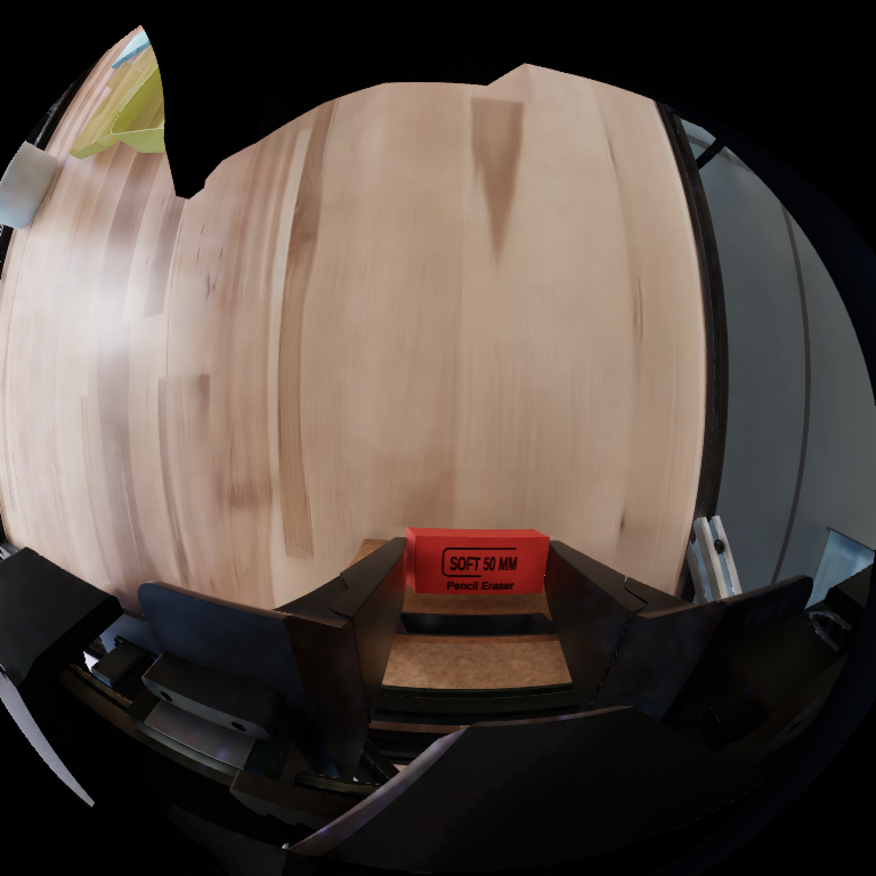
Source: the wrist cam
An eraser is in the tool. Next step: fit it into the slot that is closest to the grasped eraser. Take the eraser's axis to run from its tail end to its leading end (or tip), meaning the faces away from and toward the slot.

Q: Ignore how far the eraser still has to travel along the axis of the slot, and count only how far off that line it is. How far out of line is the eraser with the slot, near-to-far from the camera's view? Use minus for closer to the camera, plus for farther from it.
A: +8.5 mm
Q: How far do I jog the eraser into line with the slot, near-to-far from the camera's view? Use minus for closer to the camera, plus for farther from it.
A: -8.5 mm
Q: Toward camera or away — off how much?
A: 8.5 mm away from the camera.
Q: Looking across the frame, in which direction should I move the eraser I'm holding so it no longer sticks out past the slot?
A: To the right.
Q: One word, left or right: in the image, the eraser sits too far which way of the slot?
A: left
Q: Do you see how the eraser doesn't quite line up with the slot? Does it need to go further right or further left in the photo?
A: It needs to go further right.
